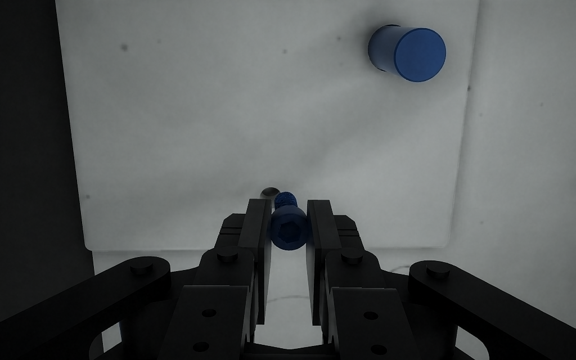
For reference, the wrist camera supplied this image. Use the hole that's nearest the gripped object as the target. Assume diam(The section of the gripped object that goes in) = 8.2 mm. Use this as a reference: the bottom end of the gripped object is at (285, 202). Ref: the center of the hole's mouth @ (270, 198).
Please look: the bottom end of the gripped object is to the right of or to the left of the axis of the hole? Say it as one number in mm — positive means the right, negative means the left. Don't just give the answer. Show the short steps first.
Leading end at (285, 202), hole at (270, 198)
Gap along the axis ≈ 18.5 mm
Pushed straight in, it lands at (283, 185)
Its miss has a component of 13.5 px to the right
Scale that way ≈ 2.5 px/mm
Offset = 13.5 / 2.5 = 5.4 mm
Answer: 5.4

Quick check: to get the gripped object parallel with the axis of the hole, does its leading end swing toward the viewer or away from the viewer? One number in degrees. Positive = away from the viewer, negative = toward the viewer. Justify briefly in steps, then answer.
Leading end at (285, 202)
20 mm back along its center line: (288, 223)
If it were straight, that would be at (288, 223)
The difference has a component of 0.6 px toward the viewer
At about 2.83 px/mm, that's 0.6 / 2.83 = 0.2 mm
Its tail end leans asin(0.2 / 20) = 1° that way, so its leading end points away from the viewer
Answer: -1

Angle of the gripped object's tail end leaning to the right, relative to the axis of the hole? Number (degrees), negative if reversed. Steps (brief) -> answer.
Leading end at (285, 202)
20 mm back along its center line: (288, 223)
If it were straight, that would be at (288, 223)
The difference has a component of 0.3 px to the left
At about 3.07 px/mm, that's 0.3 / 3.07 = 0.1 mm
Its tail end leans asin(0.1 / 20) = 0° that way
Answer: 0

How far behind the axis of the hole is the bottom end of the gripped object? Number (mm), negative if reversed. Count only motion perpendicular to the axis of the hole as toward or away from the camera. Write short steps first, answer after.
Leading end at (285, 202), hole at (270, 198)
Gap along the axis ≈ 18.5 mm
Pushed straight in, it lands at (283, 185)
Its miss has a component of 10.9 px toward the viewer
Scale that way ≈ 2.35 px/mm
Offset = 10.9 / 2.35 = 4.6 mm
Answer: -4.6
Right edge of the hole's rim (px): (281, 196)
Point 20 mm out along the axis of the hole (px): (272, 217)
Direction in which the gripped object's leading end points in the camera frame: [-0.05, -0.30, 0.95]
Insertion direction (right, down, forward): [-0.06, -0.31, 0.95]
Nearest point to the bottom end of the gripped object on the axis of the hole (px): (272, 215)
